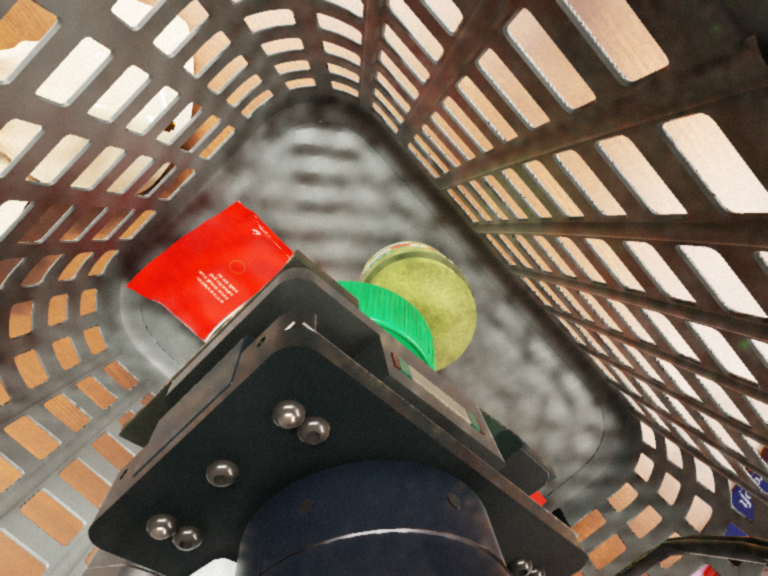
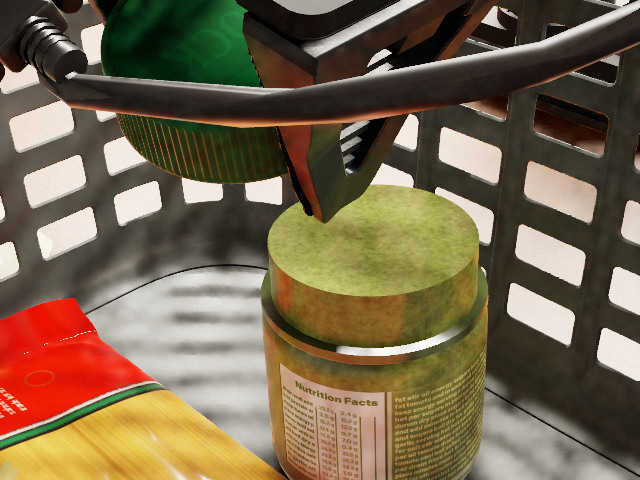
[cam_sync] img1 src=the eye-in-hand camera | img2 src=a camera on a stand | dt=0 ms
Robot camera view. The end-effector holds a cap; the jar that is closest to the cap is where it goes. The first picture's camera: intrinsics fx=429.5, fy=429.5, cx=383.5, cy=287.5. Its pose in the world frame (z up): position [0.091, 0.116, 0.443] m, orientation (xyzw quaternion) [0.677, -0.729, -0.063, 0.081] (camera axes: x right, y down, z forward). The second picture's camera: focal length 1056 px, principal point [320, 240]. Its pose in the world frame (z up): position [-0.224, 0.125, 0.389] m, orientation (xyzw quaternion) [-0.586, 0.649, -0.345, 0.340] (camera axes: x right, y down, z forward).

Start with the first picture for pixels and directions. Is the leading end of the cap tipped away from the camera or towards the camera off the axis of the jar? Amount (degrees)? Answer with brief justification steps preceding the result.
Leading end at [350, 350]
10 mm back along its center line: [348, 368]
If it were straight, that would be at [349, 359]
The difference has a component of 8.6 px away from the camera
At about 2.47 px/mm, that's 8.6 / 2.47 = 3.5 mm
Its rear end leans asin(3.5 / 10) = 20° that way, so its leading end points towards the camera
Answer: 20° towards

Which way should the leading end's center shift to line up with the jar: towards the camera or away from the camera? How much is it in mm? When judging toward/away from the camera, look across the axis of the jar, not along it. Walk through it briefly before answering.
The first picture: leading end at [350, 350], jar at [418, 319]
The second picture: leading end at [243, 85], jar at [372, 235]
Let g be the gap along the axis, d the offset away from the first picture's camera, and s the offset to the right in the first picture
s ≈ -32.6 mm
In the first picture it looks 1.5 mm out along the axis: 0.29 g + 0.93 d + 0.24 s = 1.5
In the second picture it looks 39.5 mm out along the axis: 0.85 g - 0.52 d + 0.1 s = 39.5
Solving: g = 47.4 mm, d = -4.8 mm
Answer: 4.8 mm away

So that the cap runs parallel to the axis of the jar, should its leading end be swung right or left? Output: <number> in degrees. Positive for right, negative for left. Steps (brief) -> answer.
Leading end at [350, 350]
10 mm back along its center line: [348, 368]
If it were straight, that would be at [349, 359]
The difference has a component of 2.7 px left
At about 2.61 px/mm, that's 2.7 / 2.61 = 1.0 mm
Its rear end leans asin(1.0 / 10) = 6° that way, so its leading end points right
Answer: -6

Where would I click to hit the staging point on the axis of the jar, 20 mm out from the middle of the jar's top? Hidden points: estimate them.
[423, 330]

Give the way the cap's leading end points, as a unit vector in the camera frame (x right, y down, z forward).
[0.02, -0.54, 0.84]

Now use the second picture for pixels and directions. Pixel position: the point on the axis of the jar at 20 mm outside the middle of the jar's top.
[371, 173]

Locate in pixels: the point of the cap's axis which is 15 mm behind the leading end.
[235, 42]

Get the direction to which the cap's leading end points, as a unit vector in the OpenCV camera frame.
[0.09, 0.59, 0.80]

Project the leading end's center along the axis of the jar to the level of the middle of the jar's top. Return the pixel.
[256, 238]

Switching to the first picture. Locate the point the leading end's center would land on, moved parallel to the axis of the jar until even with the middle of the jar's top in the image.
[354, 319]

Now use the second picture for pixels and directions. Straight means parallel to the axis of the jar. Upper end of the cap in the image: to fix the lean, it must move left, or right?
right
